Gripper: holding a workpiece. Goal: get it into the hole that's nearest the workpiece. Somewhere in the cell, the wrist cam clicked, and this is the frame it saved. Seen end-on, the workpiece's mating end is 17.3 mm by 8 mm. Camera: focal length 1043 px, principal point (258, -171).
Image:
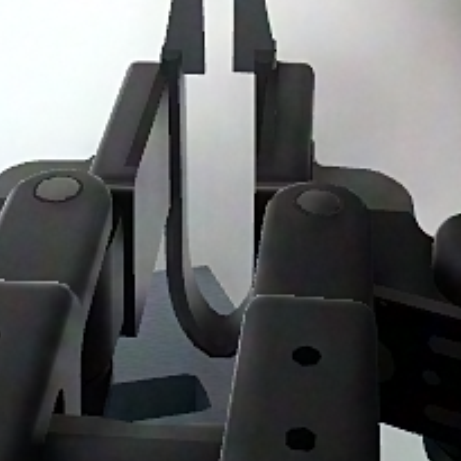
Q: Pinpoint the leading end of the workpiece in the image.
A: (222, 343)
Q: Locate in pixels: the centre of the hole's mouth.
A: (136, 400)
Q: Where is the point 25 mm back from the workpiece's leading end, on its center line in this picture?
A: (220, 211)
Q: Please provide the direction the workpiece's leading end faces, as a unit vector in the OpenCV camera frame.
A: [0.00, 0.96, 0.27]
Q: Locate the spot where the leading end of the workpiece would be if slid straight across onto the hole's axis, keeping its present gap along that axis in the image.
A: (136, 359)
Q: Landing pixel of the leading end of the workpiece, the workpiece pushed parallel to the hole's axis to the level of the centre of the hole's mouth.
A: (222, 383)
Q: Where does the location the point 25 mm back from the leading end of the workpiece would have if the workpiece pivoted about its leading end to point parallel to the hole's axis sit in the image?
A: (221, 187)
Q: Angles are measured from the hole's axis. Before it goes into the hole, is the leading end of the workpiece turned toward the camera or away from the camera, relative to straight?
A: away
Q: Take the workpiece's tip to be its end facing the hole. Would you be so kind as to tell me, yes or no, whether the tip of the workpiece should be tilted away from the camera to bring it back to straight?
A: No
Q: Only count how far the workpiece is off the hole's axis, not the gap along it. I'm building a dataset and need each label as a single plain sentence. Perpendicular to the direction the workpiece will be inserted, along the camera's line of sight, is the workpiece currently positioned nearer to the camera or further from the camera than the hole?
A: It is positioned further from the camera.
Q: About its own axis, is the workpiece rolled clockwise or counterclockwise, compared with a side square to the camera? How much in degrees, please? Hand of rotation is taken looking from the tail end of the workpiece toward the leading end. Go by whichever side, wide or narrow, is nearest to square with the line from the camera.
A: 6° clockwise
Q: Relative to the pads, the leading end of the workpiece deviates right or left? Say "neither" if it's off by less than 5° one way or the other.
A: neither
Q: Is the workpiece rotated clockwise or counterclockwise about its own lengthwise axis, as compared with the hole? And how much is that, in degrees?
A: 20° clockwise
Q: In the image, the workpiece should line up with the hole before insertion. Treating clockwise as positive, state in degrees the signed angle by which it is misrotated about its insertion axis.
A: +20°
